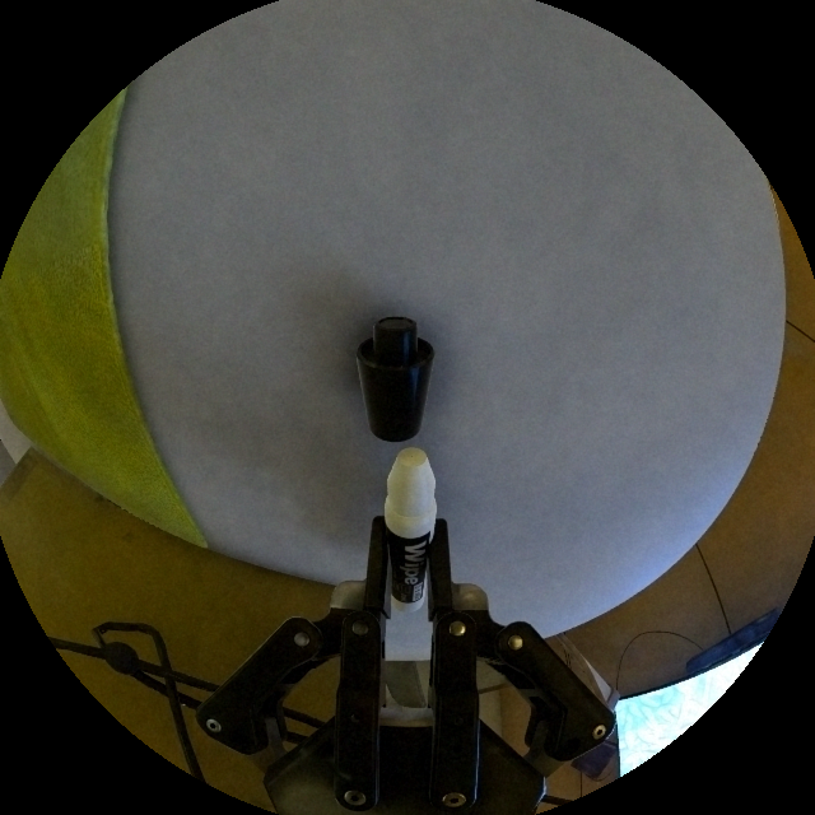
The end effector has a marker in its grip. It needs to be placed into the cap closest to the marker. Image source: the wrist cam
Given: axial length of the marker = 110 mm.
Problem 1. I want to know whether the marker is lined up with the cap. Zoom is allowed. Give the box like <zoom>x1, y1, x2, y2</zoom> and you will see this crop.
<zoom>310, 340, 510, 540</zoom>
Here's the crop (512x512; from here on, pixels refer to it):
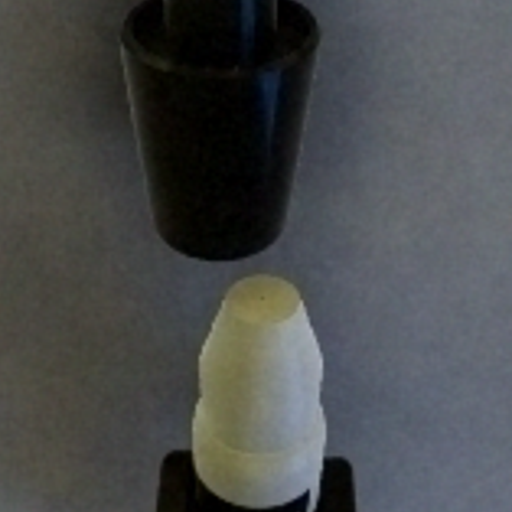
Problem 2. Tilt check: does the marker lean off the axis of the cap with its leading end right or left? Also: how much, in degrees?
Left, 1°
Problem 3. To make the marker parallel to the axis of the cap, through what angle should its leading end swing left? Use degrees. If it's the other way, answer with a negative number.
-1
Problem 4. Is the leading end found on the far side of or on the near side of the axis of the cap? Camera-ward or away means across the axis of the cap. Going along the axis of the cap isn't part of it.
Near side
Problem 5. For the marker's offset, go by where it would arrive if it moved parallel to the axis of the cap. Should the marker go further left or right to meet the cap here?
left
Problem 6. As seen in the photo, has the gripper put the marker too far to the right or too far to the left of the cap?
It has put it too far to the right.
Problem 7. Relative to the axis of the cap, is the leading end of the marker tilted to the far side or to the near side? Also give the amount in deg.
Far side, 5°
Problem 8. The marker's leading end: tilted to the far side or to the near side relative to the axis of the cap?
Far side
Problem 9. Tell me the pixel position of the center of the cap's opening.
(219, 213)
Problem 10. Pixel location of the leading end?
(263, 298)
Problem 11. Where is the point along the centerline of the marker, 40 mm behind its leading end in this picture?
(256, 499)
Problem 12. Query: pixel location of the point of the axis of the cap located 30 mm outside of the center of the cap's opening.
(219, 376)
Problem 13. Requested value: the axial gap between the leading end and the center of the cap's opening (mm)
5 mm
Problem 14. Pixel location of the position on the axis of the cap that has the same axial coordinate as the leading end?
(219, 246)
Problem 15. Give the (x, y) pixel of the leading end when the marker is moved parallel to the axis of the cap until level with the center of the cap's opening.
(265, 265)
